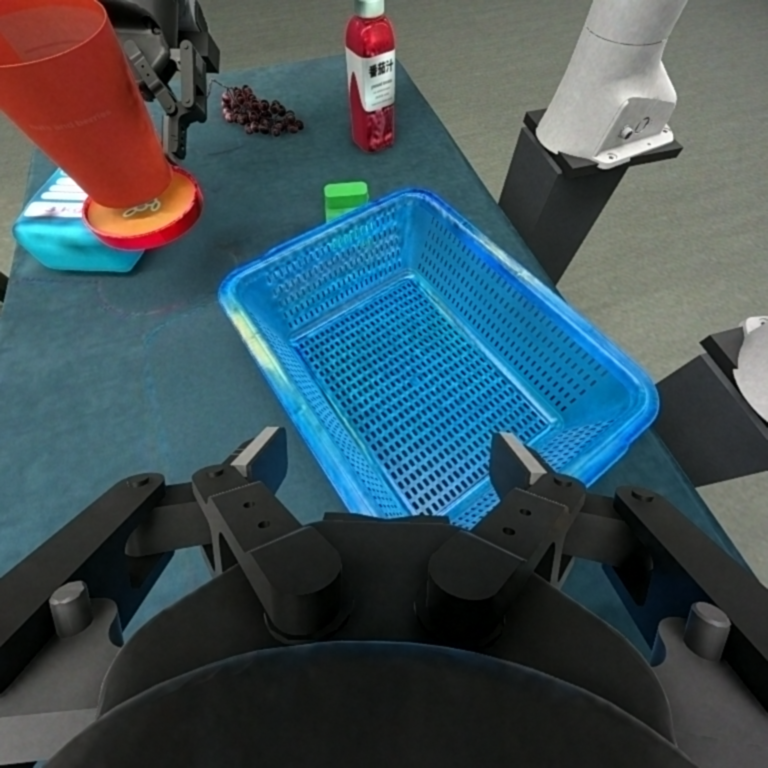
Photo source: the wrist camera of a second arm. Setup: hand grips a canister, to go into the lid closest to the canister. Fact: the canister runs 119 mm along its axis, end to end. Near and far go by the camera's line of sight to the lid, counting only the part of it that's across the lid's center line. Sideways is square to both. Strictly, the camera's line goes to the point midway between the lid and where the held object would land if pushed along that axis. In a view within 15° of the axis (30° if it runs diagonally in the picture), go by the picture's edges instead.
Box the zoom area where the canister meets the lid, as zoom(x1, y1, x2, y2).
zoom(0, 0, 380, 380)
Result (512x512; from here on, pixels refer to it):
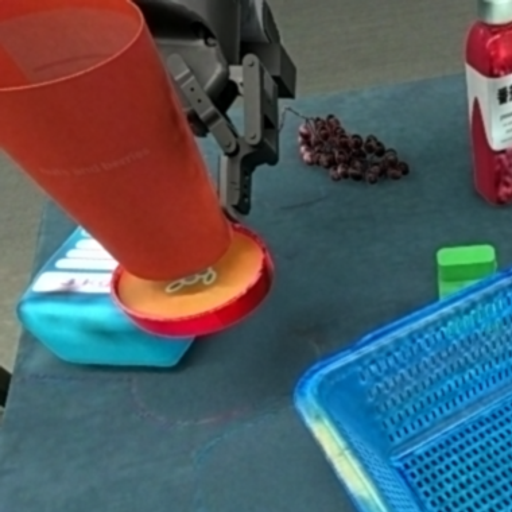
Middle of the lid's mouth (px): x=189, y=267
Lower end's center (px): x=177, y=244
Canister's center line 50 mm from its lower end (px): x=129, y=173
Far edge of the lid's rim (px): x=165, y=231
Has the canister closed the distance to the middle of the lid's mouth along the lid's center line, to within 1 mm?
No
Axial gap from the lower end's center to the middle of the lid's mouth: 11 mm
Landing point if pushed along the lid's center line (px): x=186, y=257
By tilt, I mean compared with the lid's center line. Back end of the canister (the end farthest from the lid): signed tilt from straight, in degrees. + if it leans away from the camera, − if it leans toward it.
-2°
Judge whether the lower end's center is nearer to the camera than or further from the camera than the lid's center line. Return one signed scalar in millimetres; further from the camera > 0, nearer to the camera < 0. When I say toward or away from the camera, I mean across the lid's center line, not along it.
13
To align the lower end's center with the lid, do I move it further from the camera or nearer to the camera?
Nearer
